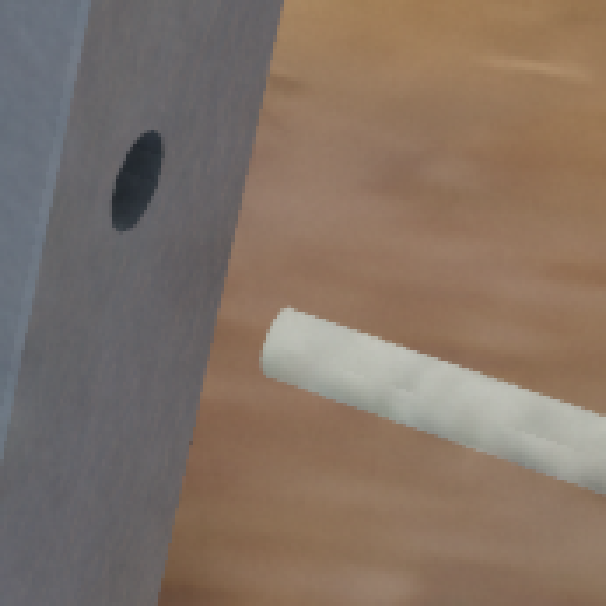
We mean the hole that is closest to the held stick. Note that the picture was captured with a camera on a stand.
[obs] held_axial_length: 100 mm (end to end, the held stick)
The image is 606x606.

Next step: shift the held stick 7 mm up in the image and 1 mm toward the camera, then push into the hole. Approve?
Yes. It's already straight, so go ahead.
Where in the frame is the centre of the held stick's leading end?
(277, 341)
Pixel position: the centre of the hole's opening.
(137, 181)
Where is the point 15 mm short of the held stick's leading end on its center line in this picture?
(482, 413)
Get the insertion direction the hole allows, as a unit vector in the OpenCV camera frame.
[-0.86, -0.33, 0.39]
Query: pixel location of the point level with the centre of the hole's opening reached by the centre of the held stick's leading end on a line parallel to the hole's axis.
(107, 281)
